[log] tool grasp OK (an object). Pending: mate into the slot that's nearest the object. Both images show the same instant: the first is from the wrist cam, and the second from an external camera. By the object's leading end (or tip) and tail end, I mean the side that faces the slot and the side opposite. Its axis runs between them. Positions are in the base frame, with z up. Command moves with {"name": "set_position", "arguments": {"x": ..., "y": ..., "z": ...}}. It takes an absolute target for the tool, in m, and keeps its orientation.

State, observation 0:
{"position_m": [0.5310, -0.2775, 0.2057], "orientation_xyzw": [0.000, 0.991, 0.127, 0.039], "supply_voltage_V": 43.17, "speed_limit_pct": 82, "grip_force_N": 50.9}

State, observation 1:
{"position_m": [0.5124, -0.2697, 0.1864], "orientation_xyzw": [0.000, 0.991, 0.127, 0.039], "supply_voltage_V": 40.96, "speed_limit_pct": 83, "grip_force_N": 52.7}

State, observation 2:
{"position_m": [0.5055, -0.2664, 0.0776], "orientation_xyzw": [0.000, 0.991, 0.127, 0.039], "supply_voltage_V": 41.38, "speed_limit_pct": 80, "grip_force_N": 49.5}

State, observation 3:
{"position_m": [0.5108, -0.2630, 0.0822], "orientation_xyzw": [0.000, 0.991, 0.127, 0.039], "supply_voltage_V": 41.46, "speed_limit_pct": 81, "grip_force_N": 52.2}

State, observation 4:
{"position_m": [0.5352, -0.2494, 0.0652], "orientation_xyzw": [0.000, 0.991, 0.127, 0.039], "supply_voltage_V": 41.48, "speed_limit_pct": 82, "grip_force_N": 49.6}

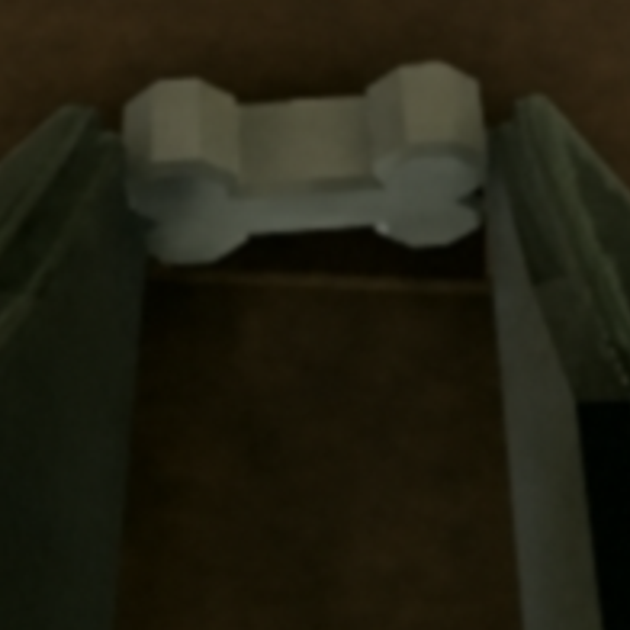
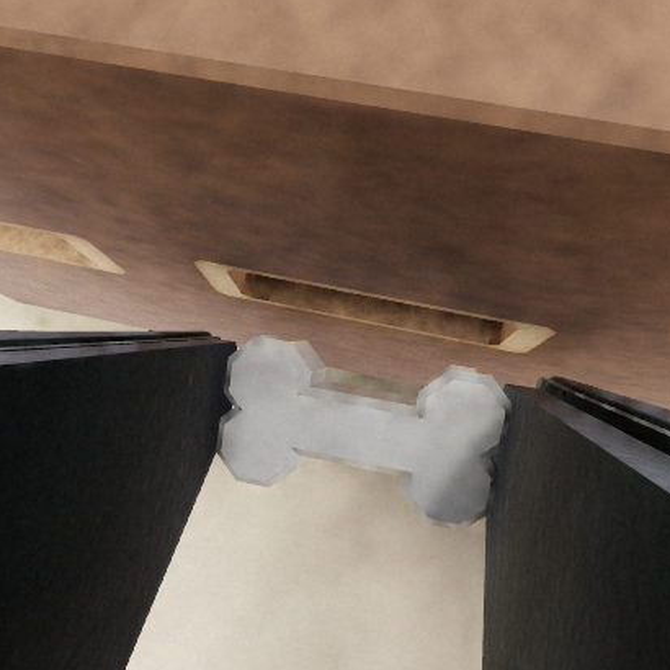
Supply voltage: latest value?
41.48 V
